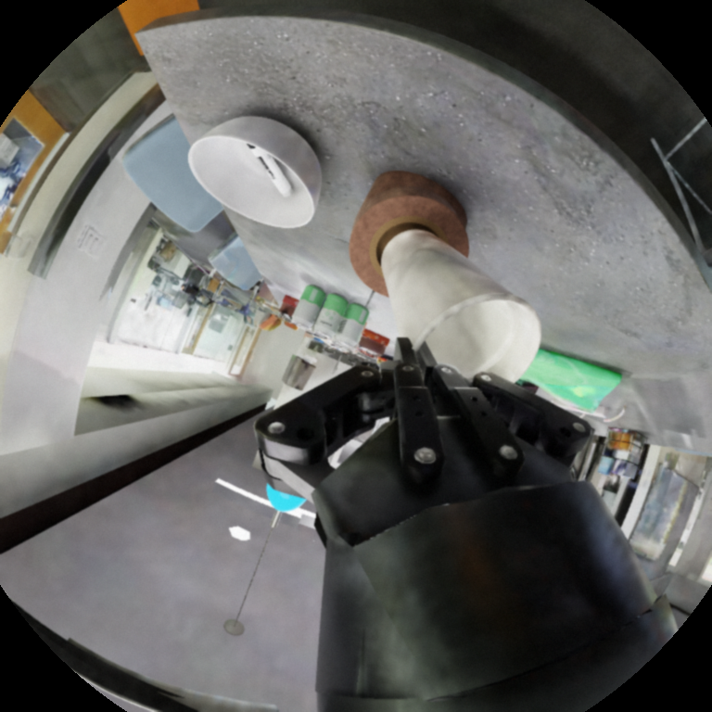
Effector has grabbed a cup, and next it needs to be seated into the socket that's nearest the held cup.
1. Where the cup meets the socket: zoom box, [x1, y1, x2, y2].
[300, 200, 540, 440]
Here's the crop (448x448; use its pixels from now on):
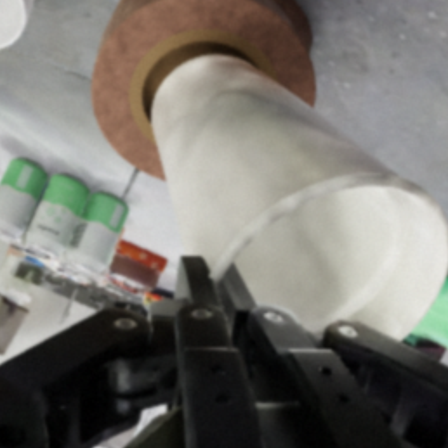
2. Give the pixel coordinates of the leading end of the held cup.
(211, 111)
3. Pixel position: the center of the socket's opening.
(204, 98)
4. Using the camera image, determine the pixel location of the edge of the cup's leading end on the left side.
(152, 125)
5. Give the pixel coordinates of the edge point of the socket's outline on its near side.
(194, 42)
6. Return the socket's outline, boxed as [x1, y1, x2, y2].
[142, 41, 267, 149]
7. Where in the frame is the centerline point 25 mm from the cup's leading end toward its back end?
(225, 131)
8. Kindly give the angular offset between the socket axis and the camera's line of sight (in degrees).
29
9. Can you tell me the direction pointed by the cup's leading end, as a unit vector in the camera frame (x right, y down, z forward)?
[-0.12, -0.66, 0.74]
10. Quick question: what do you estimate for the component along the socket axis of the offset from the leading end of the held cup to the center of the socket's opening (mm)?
17.9
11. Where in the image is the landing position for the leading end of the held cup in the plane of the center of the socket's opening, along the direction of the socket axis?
(208, 95)
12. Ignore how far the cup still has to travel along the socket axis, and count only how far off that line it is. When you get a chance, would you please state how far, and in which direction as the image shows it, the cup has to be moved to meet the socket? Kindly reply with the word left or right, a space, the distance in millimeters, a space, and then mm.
left 2.4 mm
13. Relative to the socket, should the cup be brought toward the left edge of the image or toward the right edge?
It should be brought toward the left edge.
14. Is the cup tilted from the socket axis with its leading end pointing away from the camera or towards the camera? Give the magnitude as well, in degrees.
4 deg away
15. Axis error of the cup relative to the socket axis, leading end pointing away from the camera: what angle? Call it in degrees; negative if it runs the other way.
4
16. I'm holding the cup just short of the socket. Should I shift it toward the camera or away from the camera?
I should shift it away from the camera.
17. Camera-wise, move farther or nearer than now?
Farther
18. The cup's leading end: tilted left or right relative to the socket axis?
left
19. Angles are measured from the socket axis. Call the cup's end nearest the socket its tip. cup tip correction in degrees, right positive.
12
